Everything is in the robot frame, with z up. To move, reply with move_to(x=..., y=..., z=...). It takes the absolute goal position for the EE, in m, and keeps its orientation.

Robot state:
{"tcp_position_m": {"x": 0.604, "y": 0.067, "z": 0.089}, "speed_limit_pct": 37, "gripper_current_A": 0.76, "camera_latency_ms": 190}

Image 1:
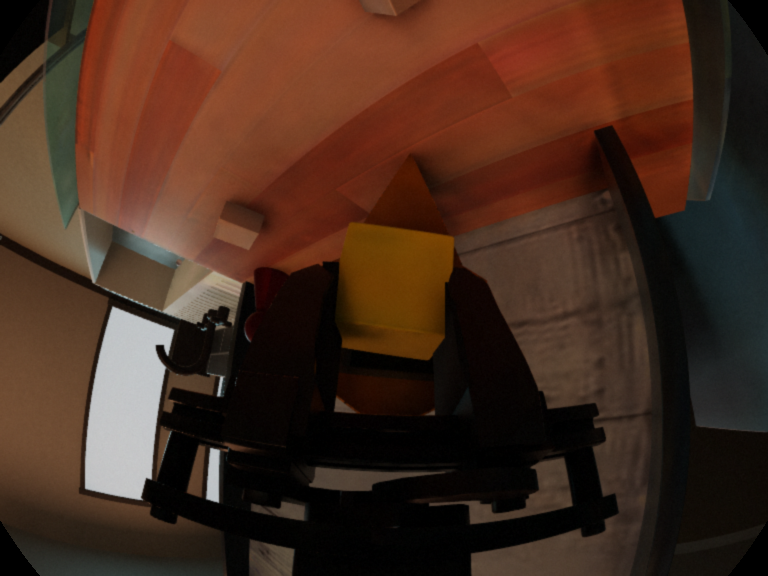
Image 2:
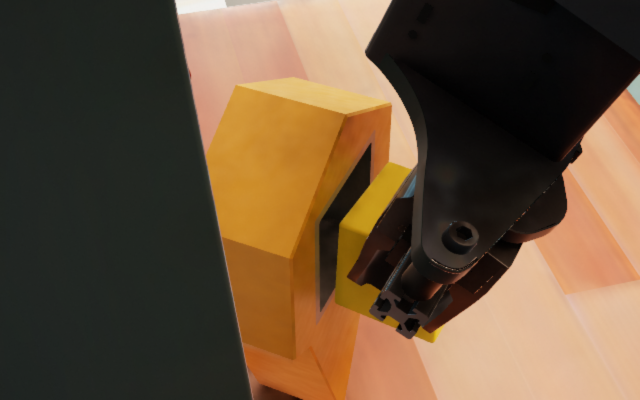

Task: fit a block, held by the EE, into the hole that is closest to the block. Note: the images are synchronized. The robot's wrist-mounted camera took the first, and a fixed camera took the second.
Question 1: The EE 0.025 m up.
move_to(x=0.604, y=0.067, z=0.114)
